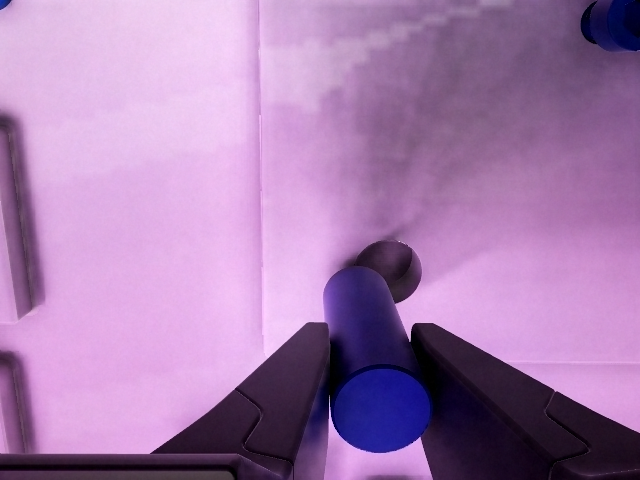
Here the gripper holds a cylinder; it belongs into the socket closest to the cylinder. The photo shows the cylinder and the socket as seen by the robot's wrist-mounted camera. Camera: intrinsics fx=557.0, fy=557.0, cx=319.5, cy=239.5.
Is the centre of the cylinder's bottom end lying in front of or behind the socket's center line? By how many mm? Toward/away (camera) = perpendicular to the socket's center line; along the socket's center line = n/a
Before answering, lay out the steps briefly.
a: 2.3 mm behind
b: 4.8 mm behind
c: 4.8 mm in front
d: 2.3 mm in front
Leading end at [356, 296], socket at [387, 273]
Gap along the axis ≈ 4.0 mm
Pushed straight in, it lands at [354, 290]
Its miss has a component of 8.6 px away from the viewer
Scale that way ≈ 3.79 px/mm
Offset = 8.6 / 3.79 = 2.3 mm
Answer: a

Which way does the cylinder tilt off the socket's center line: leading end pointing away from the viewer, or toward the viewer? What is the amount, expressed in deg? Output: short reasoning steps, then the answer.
Leading end at [356, 296]
30 mm back along its center line: [367, 355]
If it were straight, that would be at [367, 356]
The difference has a component of 0.9 px toward the viewer
At about 4.76 px/mm, that's 0.9 / 4.76 = 0.2 mm
Its rear end leans asin(0.2 / 30) = 0° that way
Answer: 0°

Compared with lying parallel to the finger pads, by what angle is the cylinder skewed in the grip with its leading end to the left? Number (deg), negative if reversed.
0

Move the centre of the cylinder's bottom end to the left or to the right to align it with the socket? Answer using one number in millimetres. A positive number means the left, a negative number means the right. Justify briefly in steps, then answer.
Leading end at [356, 296], socket at [387, 273]
Gap along the axis ≈ 4.0 mm
Pushed straight in, it lands at [354, 290]
Its miss has a component of 36.1 px to the left
Scale that way ≈ 4.06 px/mm
Offset = 36.1 / 4.06 = 8.9 mm
Answer: -8.9
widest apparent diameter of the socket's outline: 68 px
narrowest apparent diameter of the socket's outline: 64 px
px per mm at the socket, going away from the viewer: 3.8
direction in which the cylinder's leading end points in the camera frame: [-0.01, -0.27, 0.96]
